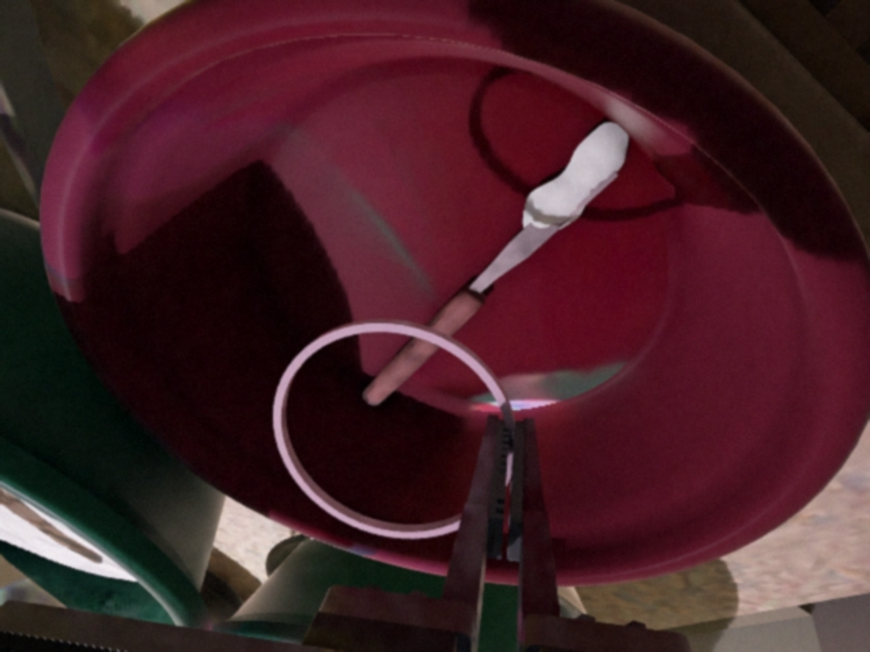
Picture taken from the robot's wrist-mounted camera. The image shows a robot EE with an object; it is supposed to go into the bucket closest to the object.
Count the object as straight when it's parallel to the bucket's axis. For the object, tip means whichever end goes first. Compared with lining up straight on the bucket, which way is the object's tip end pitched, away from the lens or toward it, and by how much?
Away from the lens, 22°
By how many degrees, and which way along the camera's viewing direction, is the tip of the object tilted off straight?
22° away from the camera
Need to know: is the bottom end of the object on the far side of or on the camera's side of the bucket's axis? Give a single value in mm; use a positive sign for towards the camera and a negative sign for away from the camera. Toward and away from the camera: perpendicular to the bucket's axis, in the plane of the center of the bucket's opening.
20.9
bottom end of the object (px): (393, 433)
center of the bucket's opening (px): (407, 405)
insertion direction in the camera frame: [0.23, -0.67, 0.71]
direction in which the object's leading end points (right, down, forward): [0.16, -0.36, 0.92]
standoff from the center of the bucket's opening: 28.7 mm
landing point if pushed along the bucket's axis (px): (414, 373)
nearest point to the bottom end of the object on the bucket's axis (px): (387, 463)
